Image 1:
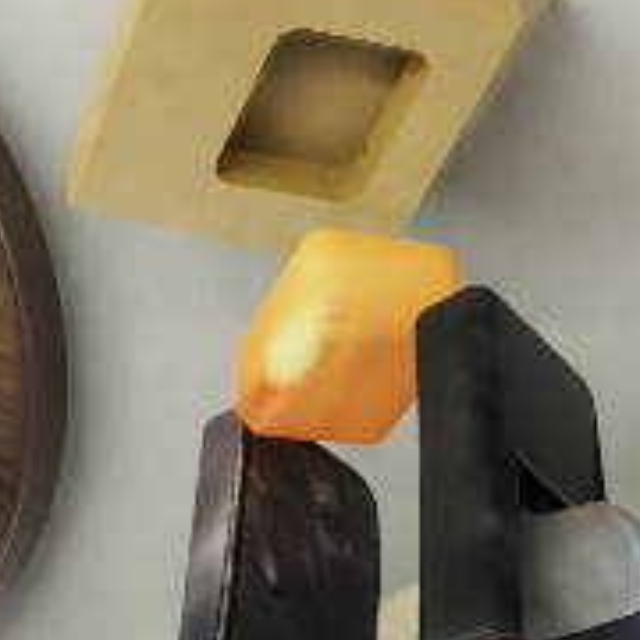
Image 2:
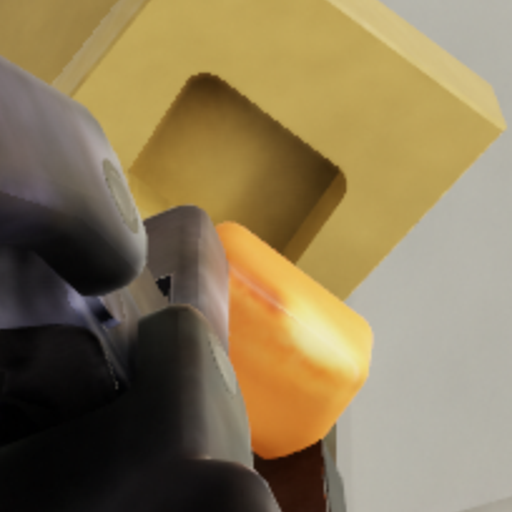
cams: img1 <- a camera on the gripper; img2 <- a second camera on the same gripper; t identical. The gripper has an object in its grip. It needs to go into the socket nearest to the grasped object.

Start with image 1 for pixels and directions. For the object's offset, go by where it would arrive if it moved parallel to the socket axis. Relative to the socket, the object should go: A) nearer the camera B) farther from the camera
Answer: B
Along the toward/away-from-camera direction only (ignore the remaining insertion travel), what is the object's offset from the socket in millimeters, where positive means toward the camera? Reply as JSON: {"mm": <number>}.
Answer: {"mm": 2}
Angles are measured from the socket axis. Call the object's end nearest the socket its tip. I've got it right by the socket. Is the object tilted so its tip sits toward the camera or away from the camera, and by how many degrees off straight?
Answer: Tip toward the camera, 5°
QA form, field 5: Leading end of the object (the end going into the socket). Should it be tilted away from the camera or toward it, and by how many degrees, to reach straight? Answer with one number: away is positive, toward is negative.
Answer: 5°
